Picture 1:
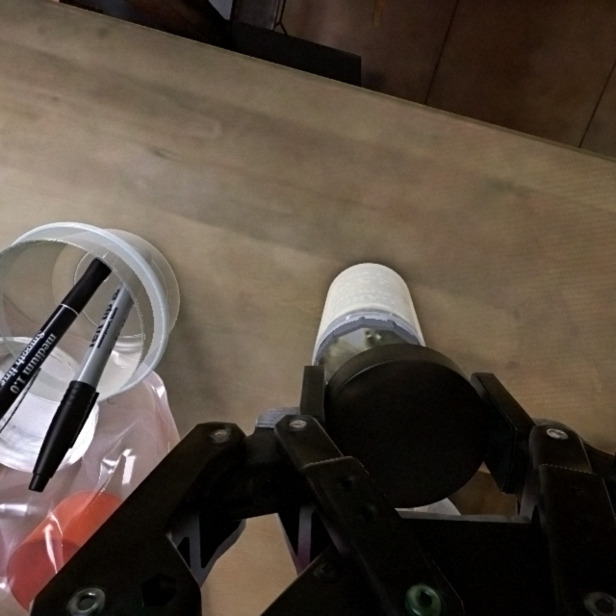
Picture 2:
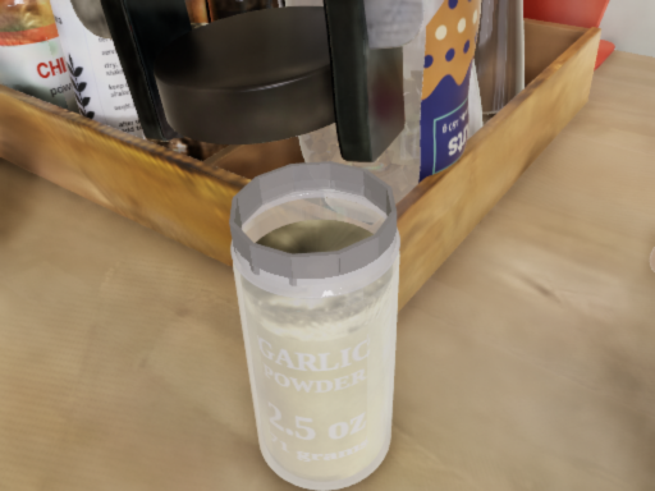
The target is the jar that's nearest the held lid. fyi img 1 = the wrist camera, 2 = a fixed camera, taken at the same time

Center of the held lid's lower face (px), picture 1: (398, 416)
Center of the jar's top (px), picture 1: (371, 379)
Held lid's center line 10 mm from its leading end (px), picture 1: (403, 432)
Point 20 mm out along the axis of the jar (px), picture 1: (372, 403)
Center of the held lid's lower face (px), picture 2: (270, 94)
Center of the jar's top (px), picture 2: (312, 204)
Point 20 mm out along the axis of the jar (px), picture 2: (306, 139)
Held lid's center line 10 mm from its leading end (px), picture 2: (262, 54)
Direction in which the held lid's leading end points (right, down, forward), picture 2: [0.13, 0.79, 0.60]
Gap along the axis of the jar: 32.2 mm
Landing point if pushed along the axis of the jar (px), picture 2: (283, 203)
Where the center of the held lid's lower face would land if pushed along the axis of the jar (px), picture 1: (390, 374)
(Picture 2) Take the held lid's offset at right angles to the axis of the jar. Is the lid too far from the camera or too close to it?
Too far from the camera, by 1.6 mm.
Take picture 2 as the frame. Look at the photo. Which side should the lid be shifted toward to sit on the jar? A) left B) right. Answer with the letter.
B
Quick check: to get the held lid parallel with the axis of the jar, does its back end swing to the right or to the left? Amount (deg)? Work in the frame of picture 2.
Right, 4.2°
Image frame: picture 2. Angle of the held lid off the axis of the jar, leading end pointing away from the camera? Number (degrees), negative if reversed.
-1.4
